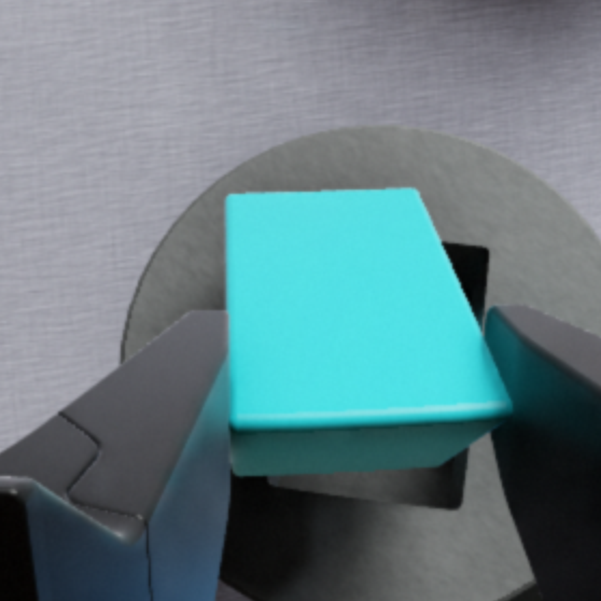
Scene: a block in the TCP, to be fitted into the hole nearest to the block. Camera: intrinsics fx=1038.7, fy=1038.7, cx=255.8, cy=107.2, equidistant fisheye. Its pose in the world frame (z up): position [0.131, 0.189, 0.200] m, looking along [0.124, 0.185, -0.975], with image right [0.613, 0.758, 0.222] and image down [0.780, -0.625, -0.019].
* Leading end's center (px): (330, 329)
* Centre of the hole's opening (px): (383, 364)
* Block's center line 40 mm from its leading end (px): (359, 227)
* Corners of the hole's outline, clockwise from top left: (309, 225), (490, 247), (461, 511), (266, 485)
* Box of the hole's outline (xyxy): [266, 225, 490, 511]
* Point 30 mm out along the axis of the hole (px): (393, 311)
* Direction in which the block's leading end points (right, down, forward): [-0.01, 0.46, 0.89]
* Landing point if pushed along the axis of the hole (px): (330, 353)
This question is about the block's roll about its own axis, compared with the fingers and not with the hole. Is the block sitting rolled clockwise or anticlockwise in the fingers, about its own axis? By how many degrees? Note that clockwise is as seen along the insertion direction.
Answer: Anticlockwise, 1 degree
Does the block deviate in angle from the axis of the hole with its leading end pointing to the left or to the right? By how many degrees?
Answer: Left, 5 degrees
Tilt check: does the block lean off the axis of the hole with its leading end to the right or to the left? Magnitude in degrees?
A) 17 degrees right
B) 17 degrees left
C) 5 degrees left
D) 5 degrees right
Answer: C
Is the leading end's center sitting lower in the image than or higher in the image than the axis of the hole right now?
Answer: Higher
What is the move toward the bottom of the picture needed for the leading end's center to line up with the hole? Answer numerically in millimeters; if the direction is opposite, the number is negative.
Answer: 2.0
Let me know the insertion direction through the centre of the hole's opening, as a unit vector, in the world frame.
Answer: [0.51, -0.06, -0.86]
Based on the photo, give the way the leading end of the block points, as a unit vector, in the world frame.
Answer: [0.47, -0.13, -0.88]
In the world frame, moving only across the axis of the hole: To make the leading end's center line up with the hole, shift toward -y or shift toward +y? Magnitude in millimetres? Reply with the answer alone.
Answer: +y, 4.8 mm
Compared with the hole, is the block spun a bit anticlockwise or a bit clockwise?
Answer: anticlockwise
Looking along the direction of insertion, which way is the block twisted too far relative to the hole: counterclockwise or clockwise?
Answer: counterclockwise
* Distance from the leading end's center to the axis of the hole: 8.2 mm
